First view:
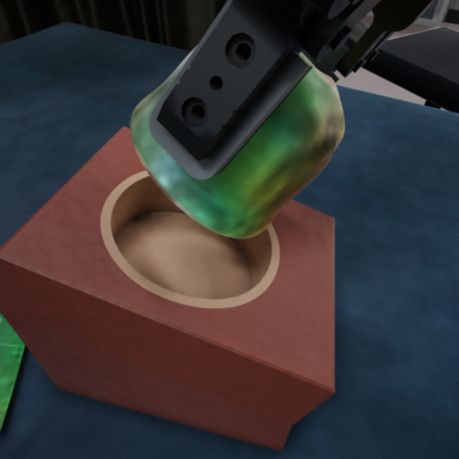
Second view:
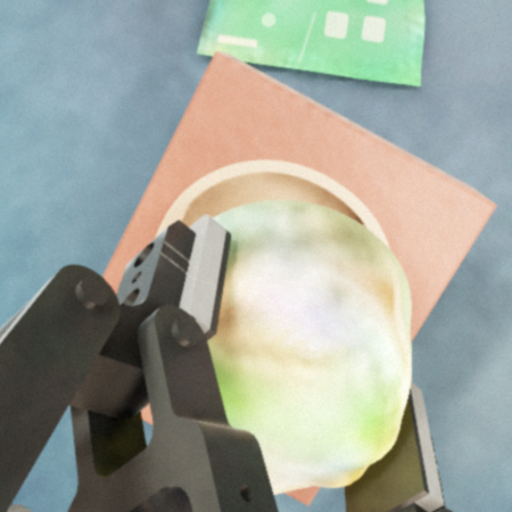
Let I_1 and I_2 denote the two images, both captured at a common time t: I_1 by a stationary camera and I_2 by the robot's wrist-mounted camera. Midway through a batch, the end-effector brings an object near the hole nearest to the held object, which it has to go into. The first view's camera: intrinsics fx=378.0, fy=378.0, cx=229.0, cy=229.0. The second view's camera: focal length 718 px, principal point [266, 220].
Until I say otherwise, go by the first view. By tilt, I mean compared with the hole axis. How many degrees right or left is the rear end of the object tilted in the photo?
21.6° right.
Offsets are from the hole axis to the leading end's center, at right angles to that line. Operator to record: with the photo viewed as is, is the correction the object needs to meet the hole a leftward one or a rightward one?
Rightward
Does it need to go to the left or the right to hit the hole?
right
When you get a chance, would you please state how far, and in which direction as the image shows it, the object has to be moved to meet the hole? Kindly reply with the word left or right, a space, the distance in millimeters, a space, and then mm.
right 5.9 mm
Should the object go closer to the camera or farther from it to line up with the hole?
Closer
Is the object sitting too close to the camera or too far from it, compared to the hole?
Too far
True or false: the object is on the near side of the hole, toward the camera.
False
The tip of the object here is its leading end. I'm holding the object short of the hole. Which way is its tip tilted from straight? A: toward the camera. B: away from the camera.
A
